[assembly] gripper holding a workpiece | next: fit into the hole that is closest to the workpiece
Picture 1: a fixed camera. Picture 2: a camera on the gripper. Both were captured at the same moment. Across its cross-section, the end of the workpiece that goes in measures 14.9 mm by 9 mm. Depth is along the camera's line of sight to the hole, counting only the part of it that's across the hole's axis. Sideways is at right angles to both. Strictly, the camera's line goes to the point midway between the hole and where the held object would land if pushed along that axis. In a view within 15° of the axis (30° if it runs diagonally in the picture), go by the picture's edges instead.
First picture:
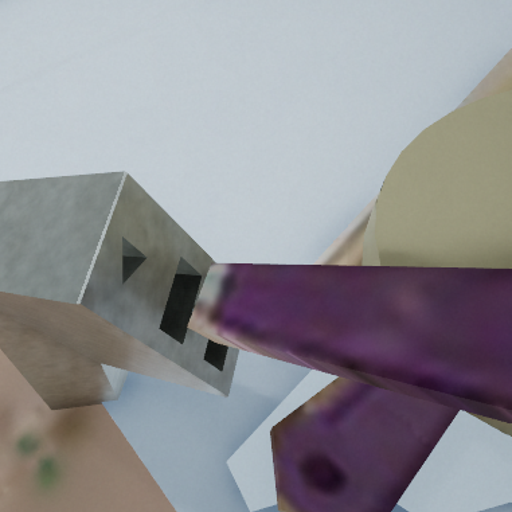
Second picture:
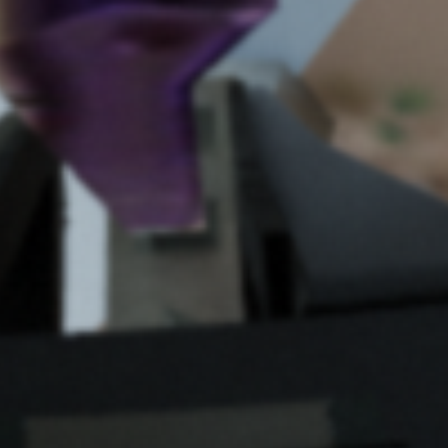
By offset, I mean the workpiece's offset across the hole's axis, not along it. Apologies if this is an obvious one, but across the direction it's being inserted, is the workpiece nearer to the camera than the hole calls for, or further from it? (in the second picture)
further

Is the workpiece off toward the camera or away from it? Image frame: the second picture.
away

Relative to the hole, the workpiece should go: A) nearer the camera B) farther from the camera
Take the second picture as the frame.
A

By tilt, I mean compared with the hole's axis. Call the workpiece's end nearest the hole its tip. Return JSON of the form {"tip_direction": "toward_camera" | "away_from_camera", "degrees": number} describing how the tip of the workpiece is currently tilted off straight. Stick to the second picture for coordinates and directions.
{"tip_direction": "away_from_camera", "degrees": 13}

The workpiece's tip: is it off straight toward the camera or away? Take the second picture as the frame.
Away, by 13°.
